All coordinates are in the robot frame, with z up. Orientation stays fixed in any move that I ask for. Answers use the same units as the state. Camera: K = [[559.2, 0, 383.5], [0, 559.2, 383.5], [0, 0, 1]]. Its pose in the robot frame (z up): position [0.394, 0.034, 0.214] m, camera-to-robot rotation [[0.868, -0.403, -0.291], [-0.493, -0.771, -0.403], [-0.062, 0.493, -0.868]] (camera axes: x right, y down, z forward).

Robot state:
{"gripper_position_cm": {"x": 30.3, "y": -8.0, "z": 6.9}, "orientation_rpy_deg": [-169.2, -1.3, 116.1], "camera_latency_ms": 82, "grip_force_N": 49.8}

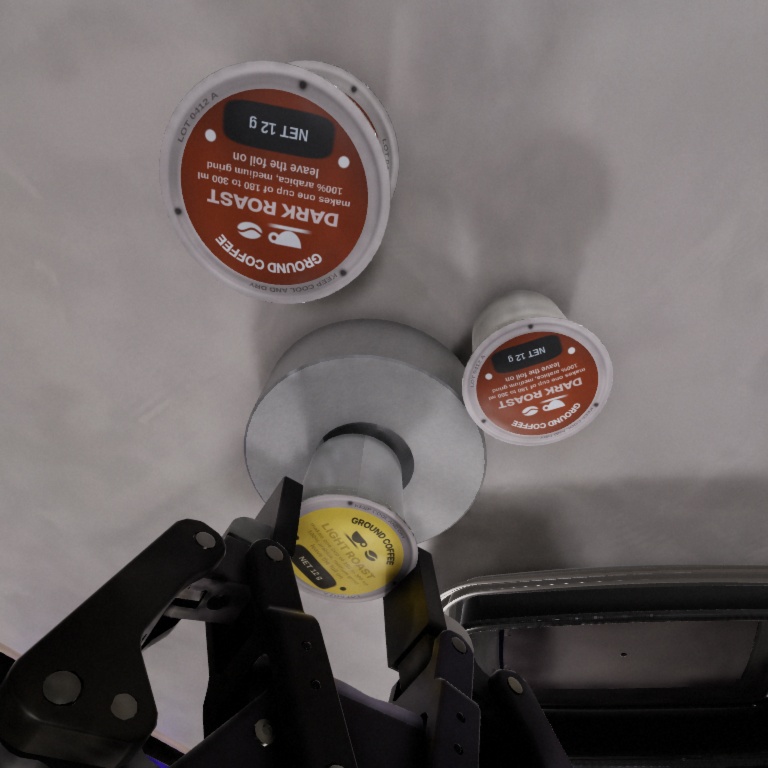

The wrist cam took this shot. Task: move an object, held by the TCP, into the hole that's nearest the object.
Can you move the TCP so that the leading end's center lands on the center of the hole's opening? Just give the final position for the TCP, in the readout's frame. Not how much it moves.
{"x": 30.7, "y": -7.9, "z": 6.8}
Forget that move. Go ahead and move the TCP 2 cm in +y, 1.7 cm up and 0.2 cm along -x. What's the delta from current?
{"x": -0.2, "y": 2.0, "z": 1.7}
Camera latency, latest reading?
82 ms
